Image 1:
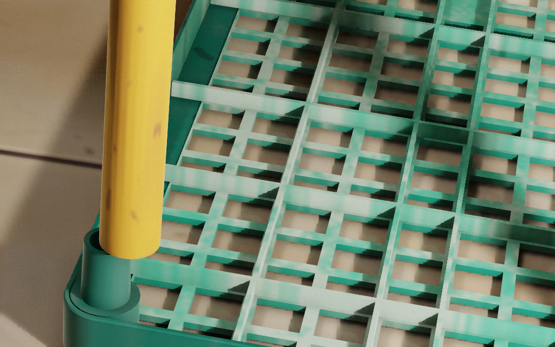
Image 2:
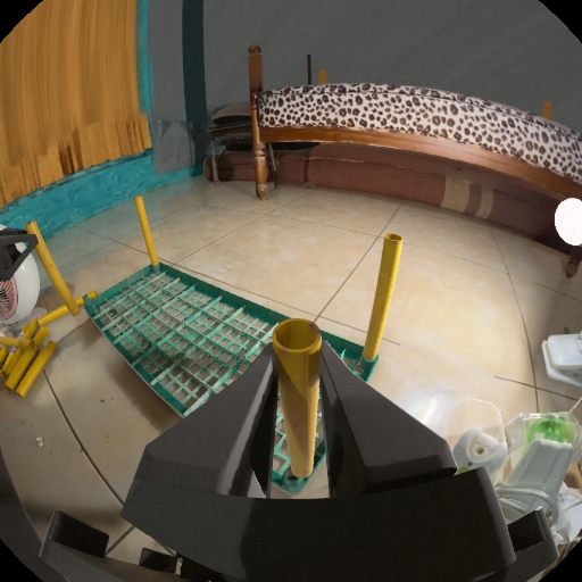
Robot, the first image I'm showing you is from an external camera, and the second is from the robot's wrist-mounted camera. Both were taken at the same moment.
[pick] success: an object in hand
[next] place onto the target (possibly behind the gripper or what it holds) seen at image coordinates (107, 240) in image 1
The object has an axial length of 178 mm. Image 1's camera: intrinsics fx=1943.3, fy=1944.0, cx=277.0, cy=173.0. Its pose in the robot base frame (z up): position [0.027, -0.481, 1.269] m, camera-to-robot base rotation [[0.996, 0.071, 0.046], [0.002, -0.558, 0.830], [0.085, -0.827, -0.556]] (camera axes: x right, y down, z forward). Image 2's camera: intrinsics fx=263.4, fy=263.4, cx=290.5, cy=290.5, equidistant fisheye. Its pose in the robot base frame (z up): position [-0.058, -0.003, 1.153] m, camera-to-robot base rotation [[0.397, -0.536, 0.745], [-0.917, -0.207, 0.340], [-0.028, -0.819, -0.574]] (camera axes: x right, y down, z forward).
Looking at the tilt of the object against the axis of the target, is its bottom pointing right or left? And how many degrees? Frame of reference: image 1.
0.1° left
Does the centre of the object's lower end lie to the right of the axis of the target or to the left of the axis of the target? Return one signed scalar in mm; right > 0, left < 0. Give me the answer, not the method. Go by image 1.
7.0
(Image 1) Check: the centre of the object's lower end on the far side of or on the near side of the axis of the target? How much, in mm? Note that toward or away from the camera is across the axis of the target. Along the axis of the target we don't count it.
7.2 mm to the near side
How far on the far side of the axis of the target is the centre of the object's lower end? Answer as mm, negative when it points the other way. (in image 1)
-7.2
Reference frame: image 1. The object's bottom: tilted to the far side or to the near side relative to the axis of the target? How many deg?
1.1° to the near side
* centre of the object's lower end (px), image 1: x=129, y=241
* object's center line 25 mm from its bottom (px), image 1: x=133, y=176
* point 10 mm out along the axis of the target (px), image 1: x=108, y=215
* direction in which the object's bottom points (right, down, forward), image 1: [-0.09, 0.84, 0.54]
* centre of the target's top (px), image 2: x=292, y=474
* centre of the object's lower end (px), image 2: x=302, y=468
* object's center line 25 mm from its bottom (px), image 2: x=301, y=460
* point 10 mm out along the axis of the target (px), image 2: x=291, y=471
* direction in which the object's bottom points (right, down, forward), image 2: [0.04, 0.82, 0.57]
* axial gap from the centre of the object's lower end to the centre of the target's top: 5.3 mm
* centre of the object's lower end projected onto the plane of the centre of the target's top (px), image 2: x=302, y=470
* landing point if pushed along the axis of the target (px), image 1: x=128, y=254
